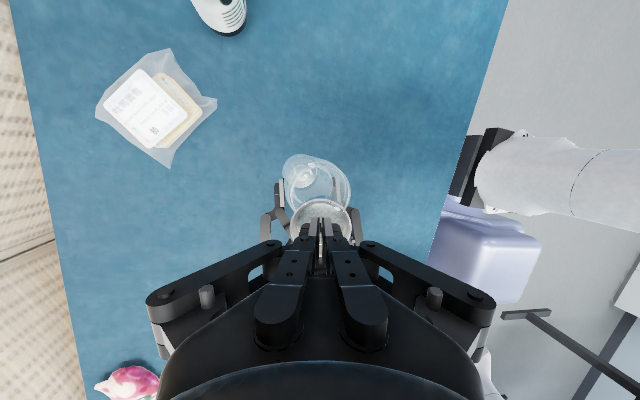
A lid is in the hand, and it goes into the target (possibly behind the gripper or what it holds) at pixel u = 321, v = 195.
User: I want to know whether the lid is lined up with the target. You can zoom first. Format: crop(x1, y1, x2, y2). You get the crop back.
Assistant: crop(250, 130, 390, 270)
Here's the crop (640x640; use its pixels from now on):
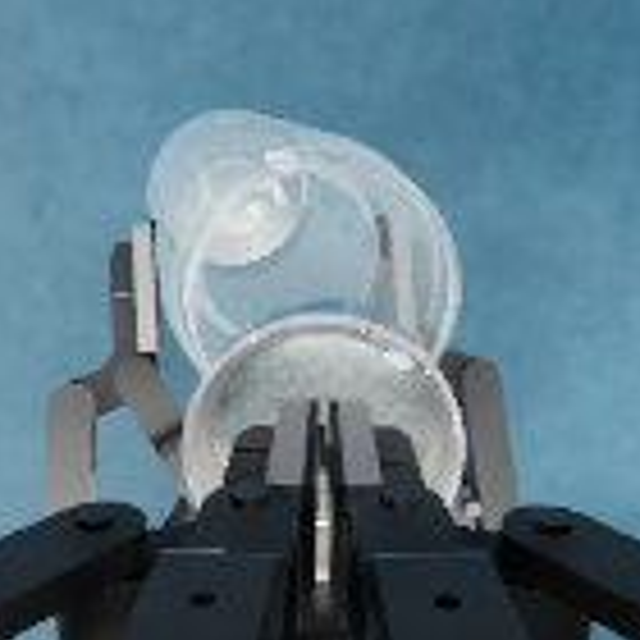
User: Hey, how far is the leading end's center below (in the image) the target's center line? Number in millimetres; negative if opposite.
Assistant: +19.5
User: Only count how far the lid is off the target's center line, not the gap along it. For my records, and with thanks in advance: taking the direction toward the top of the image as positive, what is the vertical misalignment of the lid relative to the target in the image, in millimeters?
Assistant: -19.5 mm
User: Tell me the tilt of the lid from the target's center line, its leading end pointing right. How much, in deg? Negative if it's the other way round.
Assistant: +12.1
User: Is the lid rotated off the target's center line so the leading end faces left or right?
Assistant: right
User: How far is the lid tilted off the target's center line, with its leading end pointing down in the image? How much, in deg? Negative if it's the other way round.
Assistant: +1.4
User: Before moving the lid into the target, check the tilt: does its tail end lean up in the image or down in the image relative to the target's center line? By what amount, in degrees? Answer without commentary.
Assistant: up, 1.4 deg
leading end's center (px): (323, 410)
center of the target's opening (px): (325, 298)
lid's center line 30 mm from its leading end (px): (322, 471)
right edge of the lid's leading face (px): (440, 410)
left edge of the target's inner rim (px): (197, 305)
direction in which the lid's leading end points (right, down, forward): [0.01, -0.25, 0.97]
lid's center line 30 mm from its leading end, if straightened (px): (359, 473)
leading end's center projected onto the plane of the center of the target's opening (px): (309, 385)
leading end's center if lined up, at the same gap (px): (340, 317)
